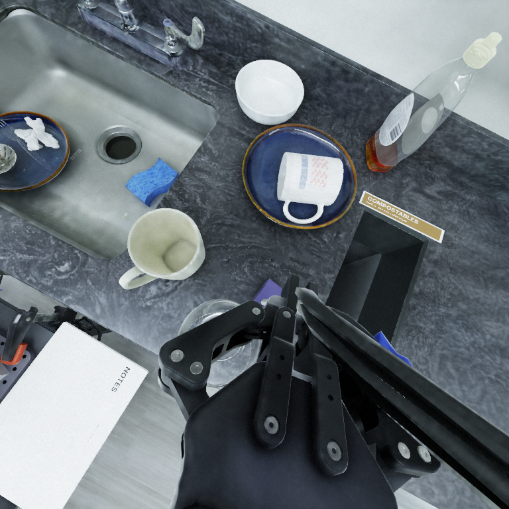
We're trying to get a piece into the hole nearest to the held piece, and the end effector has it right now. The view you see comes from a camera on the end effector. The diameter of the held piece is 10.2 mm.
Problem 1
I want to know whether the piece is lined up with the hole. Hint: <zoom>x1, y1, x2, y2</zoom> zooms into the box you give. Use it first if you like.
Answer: <zoom>210, 260, 310, 360</zoom>
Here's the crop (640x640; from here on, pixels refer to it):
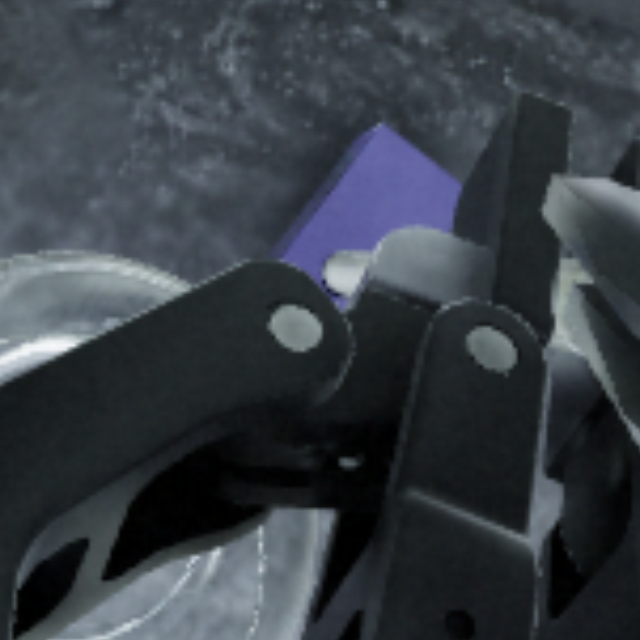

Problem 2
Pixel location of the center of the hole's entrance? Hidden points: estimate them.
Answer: (345, 275)

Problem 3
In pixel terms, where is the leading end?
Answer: (344, 272)

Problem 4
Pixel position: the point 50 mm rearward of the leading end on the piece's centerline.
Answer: (373, 276)

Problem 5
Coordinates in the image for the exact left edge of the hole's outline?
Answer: (321, 275)

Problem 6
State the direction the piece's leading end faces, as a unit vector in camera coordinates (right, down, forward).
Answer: [-0.08, 0.20, 0.98]

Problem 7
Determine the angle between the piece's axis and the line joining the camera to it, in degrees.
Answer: 7°

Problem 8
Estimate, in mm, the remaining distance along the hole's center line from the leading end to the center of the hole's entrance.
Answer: Unclear when looking along the axis: roughly 0 to 29 mm. A look from the side would help.

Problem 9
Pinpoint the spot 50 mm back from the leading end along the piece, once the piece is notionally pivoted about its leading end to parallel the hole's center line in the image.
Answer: (377, 272)

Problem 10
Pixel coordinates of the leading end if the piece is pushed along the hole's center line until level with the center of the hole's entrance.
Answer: (344, 272)

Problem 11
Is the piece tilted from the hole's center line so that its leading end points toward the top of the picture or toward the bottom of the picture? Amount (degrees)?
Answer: up, 1°

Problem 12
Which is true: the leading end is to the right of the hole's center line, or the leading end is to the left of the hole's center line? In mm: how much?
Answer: left, 0.3 mm

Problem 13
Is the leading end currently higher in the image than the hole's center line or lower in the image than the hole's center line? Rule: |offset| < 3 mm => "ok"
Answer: ok
